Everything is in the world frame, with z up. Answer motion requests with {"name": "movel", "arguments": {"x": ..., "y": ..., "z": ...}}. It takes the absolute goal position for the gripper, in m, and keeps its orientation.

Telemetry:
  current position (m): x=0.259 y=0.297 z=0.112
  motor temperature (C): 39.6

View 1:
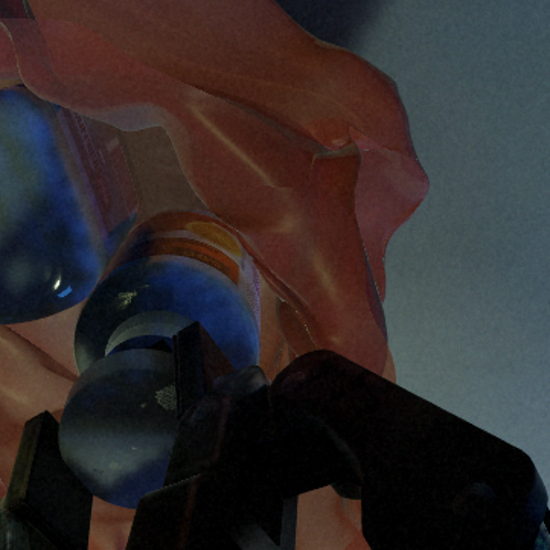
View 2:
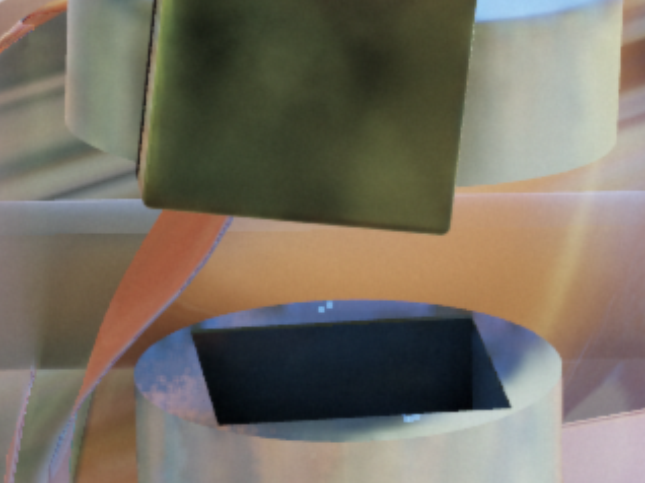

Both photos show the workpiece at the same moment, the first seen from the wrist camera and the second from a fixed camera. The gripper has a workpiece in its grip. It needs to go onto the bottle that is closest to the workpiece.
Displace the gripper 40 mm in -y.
{"name": "movel", "arguments": {"x": 0.259, "y": 0.257, "z": 0.112}}
